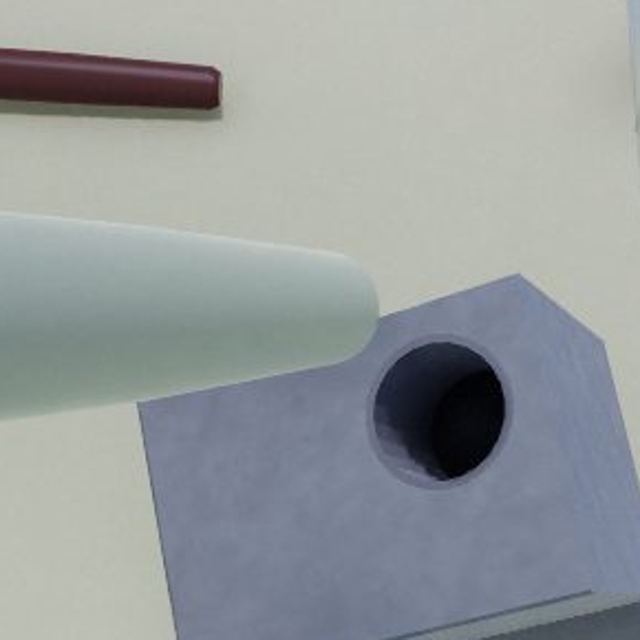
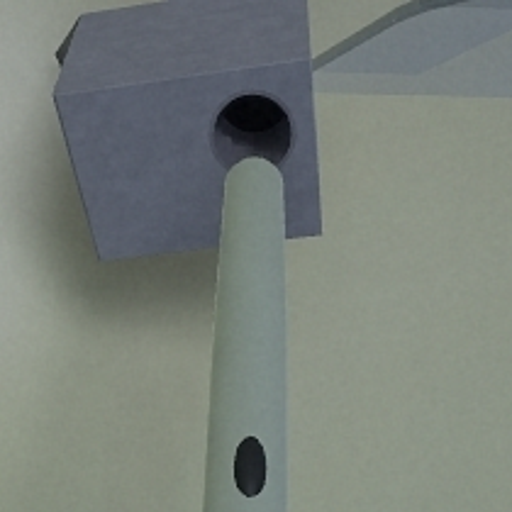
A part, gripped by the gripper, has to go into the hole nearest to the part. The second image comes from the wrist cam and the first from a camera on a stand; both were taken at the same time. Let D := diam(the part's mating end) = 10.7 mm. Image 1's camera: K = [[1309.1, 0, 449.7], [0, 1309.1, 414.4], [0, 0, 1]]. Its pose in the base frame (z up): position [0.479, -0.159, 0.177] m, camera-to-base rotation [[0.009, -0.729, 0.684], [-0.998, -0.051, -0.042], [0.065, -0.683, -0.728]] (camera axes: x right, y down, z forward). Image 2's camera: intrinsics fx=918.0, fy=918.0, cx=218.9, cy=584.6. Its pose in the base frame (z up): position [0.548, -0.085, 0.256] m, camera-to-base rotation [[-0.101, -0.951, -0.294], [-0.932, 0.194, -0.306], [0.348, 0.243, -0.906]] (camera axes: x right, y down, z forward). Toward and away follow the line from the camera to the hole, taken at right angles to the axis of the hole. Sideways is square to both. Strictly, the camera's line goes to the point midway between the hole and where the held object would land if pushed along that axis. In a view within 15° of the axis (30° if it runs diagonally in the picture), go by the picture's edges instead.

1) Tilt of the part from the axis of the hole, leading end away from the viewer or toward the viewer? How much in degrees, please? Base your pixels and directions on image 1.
away, 7 degrees
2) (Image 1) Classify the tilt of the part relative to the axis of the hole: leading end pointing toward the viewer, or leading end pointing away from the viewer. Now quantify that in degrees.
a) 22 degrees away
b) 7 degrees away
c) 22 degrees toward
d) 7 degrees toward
b
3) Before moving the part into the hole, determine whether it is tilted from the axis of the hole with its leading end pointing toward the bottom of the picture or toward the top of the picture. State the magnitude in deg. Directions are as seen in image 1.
up, 11 degrees
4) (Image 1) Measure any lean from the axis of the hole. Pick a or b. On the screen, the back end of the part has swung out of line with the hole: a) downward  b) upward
a
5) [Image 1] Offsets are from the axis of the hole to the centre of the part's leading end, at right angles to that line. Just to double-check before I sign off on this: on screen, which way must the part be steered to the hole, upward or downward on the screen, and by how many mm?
Downward, 5 mm
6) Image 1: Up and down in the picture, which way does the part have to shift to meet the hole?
Down
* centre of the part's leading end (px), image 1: [336, 307]
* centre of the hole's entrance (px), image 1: [438, 411]
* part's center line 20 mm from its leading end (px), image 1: [232, 310]
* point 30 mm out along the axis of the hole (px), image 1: [320, 365]
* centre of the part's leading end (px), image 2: [254, 175]
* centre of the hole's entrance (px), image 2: [252, 135]
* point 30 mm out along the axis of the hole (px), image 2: [248, 214]
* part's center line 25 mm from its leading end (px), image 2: [251, 283]
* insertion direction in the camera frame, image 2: [0.04, -0.77, 0.63]
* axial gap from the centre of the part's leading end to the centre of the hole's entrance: 28 mm
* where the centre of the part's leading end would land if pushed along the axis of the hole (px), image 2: [257, 105]
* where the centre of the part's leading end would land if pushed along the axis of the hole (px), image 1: [440, 359]
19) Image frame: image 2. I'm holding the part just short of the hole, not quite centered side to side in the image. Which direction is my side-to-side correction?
Leftward.
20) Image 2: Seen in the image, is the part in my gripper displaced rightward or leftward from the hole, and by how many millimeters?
Rightward, 1 mm
